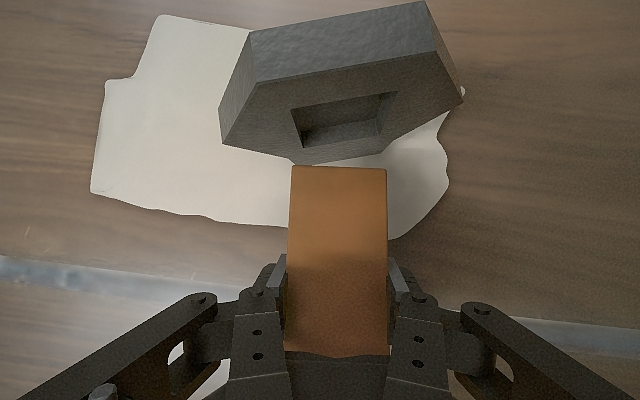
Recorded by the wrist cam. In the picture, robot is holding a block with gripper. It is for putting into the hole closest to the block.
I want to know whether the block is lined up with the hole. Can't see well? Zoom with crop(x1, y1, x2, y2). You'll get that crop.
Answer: crop(140, 50, 490, 400)
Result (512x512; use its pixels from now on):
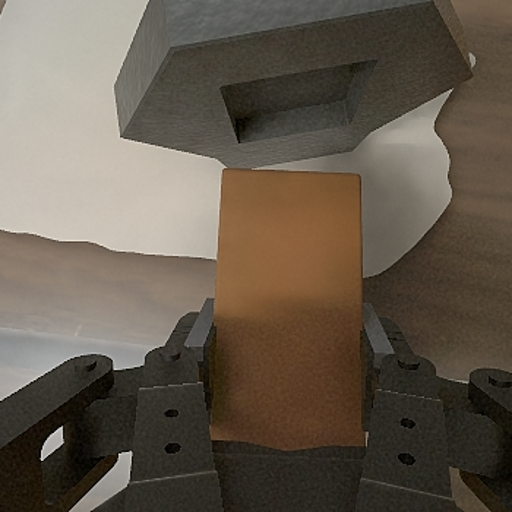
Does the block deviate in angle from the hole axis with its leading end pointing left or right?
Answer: right
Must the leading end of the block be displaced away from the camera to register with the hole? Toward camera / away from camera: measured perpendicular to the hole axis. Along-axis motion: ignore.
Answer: no
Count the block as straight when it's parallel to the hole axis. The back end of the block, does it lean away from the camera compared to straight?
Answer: No
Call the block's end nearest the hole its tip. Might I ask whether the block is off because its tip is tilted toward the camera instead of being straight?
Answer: No
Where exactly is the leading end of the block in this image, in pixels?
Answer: (290, 194)
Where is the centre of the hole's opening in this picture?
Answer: (295, 108)
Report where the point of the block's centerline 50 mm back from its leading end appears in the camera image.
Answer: (282, 340)
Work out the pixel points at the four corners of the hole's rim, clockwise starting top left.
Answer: (218, 86), (378, 58), (350, 124), (238, 144)
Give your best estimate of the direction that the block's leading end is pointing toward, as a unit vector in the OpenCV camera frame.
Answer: [0.06, -0.97, 0.24]
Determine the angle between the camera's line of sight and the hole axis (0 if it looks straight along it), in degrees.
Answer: 70.1°
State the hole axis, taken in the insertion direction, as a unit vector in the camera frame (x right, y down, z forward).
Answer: [-0.16, -0.98, 0.13]
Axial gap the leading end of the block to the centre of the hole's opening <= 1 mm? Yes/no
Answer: no
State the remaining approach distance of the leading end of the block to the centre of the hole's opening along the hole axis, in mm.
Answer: 25 mm
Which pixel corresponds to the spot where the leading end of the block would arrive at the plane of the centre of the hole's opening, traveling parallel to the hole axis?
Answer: (278, 126)
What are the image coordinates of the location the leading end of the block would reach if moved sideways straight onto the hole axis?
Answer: (309, 183)
